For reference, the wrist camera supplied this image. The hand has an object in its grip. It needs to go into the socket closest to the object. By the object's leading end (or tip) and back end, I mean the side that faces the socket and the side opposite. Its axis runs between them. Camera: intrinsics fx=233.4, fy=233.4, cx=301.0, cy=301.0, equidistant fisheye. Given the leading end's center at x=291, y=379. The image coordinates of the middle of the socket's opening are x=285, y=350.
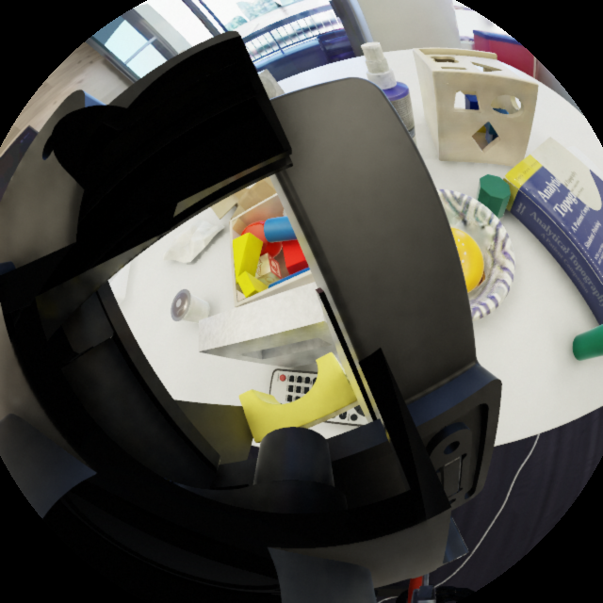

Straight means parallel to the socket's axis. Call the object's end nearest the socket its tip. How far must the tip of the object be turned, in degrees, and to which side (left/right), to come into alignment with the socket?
14 degrees, right
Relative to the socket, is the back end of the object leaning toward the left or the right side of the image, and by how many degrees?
Toward the right side, 14 degrees
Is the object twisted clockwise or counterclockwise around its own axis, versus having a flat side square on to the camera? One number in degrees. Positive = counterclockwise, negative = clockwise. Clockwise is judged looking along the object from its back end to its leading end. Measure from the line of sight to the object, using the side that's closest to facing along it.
15
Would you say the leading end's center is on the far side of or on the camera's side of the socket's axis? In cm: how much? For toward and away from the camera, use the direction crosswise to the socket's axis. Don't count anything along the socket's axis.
Unclear from this view: probably between 3.4 cm to the camera's side and 1.9 cm to the camera's side. I'd look again from closer, or from another side.
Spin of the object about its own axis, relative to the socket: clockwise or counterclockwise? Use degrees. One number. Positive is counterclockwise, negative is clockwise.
-8
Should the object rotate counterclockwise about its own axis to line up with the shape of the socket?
Yes
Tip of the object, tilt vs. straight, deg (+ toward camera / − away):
-14°
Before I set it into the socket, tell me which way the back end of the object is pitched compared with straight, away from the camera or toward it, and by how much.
Toward the camera by 14°
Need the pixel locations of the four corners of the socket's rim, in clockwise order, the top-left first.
x=237, y=354, x=317, y=337, x=332, y=344, x=262, y=359
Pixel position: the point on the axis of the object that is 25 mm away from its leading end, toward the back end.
x=307, y=418
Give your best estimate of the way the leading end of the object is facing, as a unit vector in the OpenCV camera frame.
[-0.36, -0.75, 0.56]
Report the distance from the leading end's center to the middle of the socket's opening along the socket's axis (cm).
2.3 cm
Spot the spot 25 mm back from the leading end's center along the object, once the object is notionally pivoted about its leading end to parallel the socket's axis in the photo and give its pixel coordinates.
x=296, y=420
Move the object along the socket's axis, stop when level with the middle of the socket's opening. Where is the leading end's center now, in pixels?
x=287, y=342
